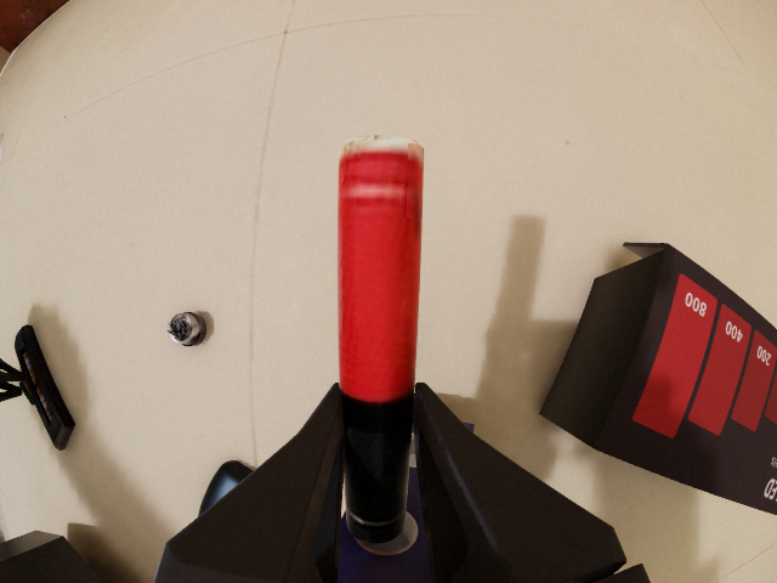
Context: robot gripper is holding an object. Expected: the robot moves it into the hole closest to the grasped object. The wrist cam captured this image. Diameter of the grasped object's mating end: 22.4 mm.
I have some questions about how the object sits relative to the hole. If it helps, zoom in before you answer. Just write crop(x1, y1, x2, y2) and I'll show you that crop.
crop(250, 340, 490, 580)
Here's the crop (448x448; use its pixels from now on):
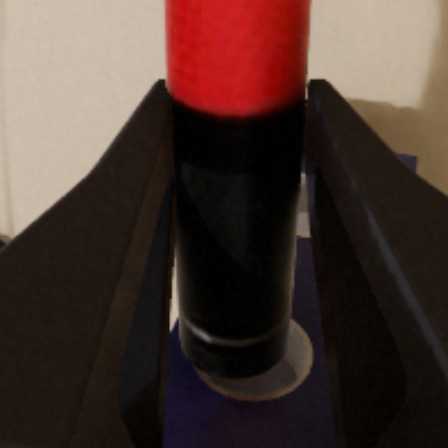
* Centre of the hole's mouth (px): (251, 351)
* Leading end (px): (234, 343)
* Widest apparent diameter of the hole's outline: 112 px
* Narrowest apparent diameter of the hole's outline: 86 px
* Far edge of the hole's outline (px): (256, 310)
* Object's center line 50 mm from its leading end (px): (235, 157)
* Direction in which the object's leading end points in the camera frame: [-0.02, 0.98, 0.22]
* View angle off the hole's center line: 34°
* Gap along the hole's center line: 3 mm
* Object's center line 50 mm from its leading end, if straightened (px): (252, 172)
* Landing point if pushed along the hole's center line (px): (233, 350)

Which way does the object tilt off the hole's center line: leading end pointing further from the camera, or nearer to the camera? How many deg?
Nearer, 4°

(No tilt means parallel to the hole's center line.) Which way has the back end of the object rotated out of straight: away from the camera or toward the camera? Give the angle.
Away from the camera, 4°

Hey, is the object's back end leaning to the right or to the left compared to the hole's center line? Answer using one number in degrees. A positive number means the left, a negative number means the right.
4

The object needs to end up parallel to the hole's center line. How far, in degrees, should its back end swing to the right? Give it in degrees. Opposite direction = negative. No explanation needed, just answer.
4

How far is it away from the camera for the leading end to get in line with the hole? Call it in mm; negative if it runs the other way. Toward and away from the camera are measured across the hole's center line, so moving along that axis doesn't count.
0
